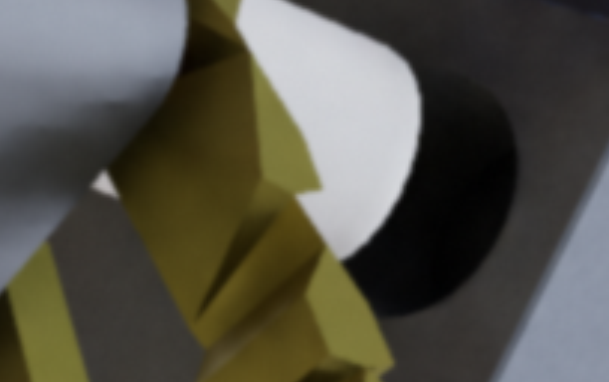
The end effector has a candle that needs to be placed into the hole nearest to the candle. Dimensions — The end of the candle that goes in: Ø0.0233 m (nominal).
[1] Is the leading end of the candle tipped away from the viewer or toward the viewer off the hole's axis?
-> toward
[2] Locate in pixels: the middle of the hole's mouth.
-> (404, 191)
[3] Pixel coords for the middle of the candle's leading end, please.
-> (343, 158)
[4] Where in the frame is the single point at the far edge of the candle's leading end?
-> (286, 128)
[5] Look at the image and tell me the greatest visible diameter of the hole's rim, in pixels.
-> 263 px
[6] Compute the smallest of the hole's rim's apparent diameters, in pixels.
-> 198 px
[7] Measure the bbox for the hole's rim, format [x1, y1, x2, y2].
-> [302, 69, 516, 317]
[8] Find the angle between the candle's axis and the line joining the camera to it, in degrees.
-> 57 degrees
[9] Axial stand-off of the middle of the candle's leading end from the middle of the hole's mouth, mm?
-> 8.5 mm
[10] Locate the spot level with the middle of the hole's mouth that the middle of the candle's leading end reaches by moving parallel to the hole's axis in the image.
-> (400, 188)
